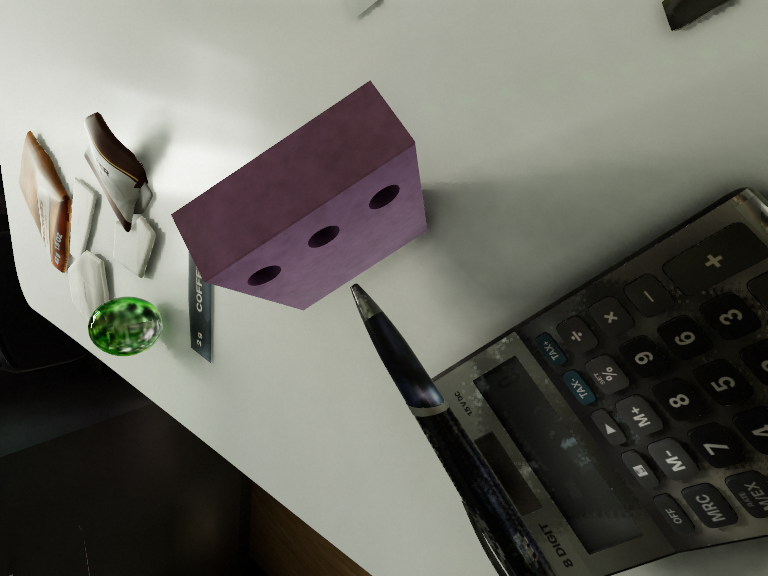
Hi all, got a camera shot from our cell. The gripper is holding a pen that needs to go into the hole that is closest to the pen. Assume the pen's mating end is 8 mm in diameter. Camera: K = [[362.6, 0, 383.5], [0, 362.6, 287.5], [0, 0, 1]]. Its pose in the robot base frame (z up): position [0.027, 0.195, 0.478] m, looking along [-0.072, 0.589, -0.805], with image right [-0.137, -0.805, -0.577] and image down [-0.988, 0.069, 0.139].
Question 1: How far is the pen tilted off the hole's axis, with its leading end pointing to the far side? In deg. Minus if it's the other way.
+1

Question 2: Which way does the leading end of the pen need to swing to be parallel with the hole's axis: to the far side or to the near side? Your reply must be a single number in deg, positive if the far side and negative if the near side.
-1

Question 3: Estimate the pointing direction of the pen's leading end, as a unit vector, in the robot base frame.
[0.86, 0.51, -0.01]

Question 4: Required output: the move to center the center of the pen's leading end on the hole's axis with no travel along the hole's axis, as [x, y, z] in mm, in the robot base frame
[1.4, -2.5, 3.8]

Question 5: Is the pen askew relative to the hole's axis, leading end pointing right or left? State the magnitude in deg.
1 deg left

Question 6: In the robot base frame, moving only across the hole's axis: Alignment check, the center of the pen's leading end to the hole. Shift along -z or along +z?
+z

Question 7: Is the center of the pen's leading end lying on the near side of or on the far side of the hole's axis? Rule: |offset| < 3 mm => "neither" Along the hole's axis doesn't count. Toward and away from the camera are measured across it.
Far side

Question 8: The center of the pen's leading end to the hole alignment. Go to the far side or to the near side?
Near side

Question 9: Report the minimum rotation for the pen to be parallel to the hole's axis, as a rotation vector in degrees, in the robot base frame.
[0, -1, -1]
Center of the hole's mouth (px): (324, 236)
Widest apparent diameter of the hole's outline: 35 px
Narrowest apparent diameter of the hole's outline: 15 px
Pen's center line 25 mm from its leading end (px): (389, 342)
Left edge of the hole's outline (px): (308, 246)
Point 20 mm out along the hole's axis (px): (350, 280)
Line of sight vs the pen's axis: 73 deg
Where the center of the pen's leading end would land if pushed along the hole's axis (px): (326, 241)
